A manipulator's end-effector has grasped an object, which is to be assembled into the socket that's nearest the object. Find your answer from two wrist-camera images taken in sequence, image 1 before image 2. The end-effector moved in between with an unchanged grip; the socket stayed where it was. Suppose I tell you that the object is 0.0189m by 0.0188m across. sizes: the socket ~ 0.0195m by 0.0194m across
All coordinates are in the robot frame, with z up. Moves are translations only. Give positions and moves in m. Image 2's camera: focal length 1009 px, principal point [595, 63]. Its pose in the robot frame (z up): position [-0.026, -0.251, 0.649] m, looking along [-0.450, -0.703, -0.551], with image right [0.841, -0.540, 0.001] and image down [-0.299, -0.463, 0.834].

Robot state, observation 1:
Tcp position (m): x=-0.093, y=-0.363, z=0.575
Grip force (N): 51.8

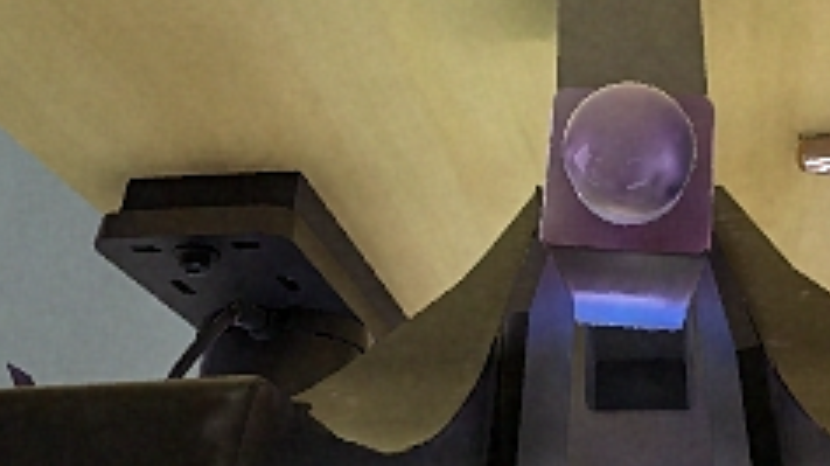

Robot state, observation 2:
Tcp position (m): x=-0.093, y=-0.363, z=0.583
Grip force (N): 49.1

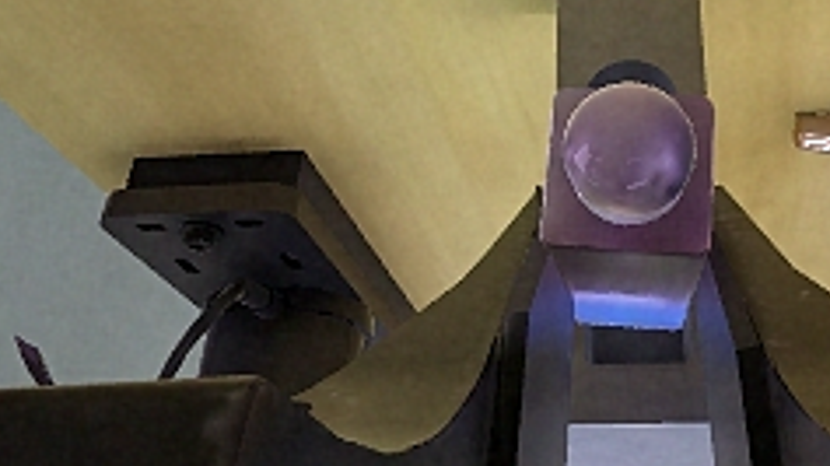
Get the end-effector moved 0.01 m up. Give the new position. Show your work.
Now at x=-0.093, y=-0.363, z=0.583
Move by x=0.000, y=0.000, z=0.010
x: -0.093 + 0.000 = -0.093
y: -0.363 + 0.000 = -0.363
z: 0.583 + 0.010 = 0.593
=> x=-0.093, y=-0.363, z=0.593
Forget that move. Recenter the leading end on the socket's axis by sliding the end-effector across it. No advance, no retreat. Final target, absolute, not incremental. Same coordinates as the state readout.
x=-0.092, y=-0.363, z=0.586
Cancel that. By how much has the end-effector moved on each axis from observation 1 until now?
x=0.000, y=0.000, z=0.008
